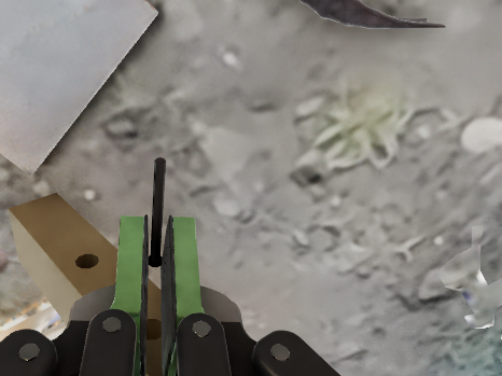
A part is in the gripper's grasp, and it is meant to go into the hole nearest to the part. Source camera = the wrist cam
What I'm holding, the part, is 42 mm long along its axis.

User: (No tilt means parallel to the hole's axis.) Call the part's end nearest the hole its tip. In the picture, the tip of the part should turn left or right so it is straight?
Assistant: right

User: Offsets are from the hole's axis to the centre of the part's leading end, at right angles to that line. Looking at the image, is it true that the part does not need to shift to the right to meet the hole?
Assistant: Yes

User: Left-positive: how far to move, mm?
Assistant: 2.3 mm

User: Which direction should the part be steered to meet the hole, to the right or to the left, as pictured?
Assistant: It should be steered to the left.

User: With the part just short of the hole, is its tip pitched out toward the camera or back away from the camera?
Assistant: Back away from the camera

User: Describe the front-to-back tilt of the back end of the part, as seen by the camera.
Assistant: Leaning toward the camera
